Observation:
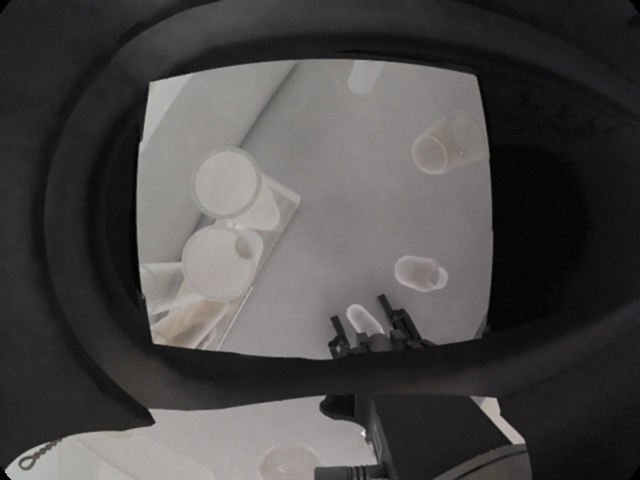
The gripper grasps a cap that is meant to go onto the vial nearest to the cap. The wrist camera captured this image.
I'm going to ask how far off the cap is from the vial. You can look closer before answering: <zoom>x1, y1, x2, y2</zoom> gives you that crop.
<zoom>330, 290, 430, 390</zoom>
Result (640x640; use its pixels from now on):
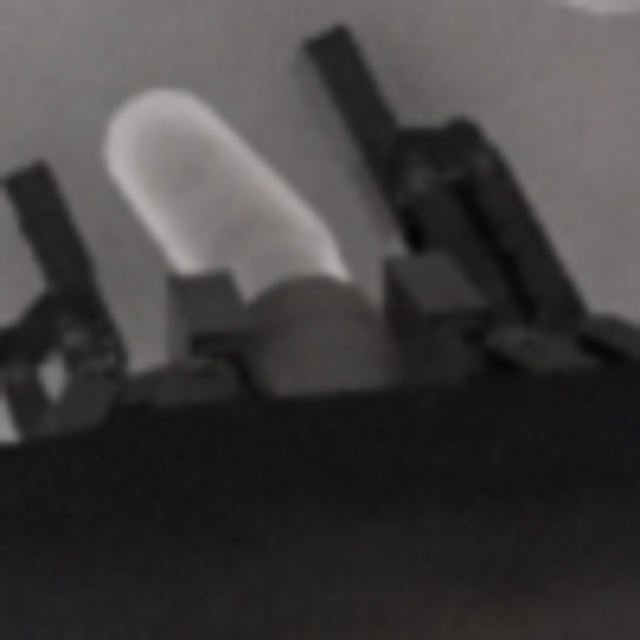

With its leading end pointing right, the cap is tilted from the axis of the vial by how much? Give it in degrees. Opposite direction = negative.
5
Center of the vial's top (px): [296, 304]
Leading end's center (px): [303, 346]
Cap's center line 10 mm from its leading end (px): [320, 381]
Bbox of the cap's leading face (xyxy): [222, 272, 383, 417]
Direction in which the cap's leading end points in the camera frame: [0.00, -0.06, 1.00]
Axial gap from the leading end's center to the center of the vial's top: 15.7 mm
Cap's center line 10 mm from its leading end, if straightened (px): [328, 377]
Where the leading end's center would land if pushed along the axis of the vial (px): [268, 302]
